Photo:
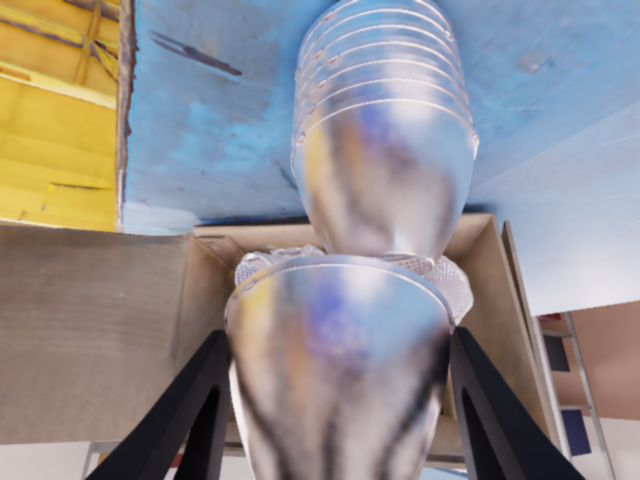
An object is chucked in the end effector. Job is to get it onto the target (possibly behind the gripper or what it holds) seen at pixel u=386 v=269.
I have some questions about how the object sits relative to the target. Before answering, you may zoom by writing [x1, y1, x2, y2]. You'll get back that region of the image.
[150, 110, 520, 480]
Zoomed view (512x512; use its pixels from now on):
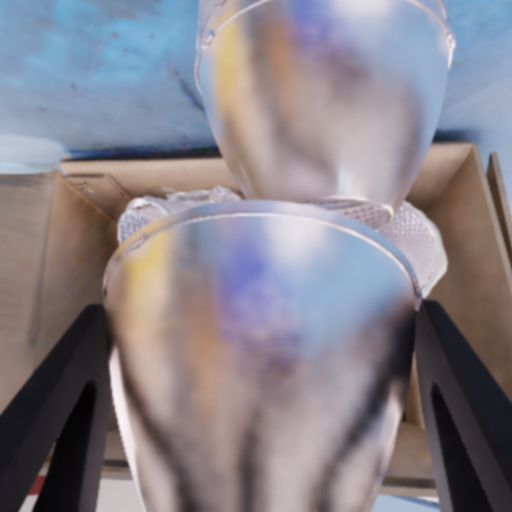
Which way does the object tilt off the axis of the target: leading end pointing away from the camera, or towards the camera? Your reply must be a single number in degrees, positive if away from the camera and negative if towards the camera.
23
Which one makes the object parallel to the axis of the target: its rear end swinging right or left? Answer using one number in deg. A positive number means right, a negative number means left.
-1
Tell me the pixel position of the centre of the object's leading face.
(258,305)
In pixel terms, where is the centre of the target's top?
(326,221)
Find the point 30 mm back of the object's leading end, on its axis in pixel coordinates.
(255,447)
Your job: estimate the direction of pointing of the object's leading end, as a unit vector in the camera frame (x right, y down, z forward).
[0.05, -0.69, 0.72]
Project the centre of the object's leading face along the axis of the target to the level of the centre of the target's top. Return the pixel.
(258,220)
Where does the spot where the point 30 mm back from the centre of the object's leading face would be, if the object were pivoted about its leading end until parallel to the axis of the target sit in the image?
(257,453)
